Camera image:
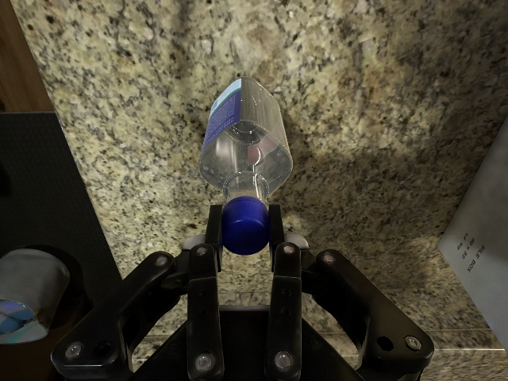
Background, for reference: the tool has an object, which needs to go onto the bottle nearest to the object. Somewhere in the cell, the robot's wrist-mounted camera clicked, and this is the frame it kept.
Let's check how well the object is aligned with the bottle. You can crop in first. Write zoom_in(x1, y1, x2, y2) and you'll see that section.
zoom_in(200, 180, 300, 280)
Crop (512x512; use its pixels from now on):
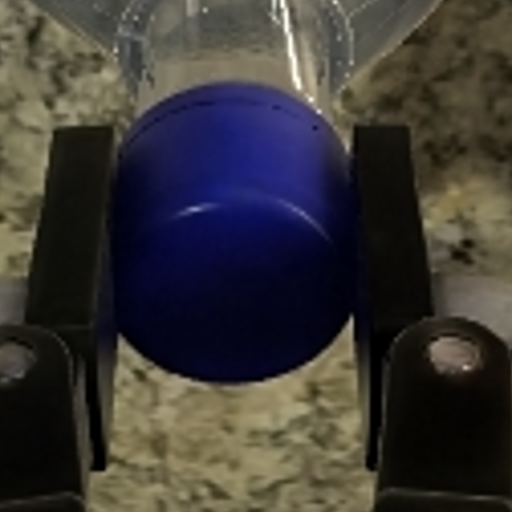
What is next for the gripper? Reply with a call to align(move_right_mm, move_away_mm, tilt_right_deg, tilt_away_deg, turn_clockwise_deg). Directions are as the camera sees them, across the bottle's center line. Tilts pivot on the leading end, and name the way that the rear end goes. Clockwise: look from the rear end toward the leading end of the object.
align(0.5, -1.9, 0, 5, 0)
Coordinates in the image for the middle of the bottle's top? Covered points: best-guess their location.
(234, 151)
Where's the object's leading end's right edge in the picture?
(352, 184)
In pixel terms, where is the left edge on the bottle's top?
(134, 151)
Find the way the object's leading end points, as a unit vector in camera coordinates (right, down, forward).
[-0.02, -0.52, 0.85]
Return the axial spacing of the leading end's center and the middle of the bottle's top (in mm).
4.2
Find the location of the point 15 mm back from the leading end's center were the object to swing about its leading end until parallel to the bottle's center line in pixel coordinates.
(231, 267)
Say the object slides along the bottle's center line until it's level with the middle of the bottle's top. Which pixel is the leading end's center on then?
(231, 162)
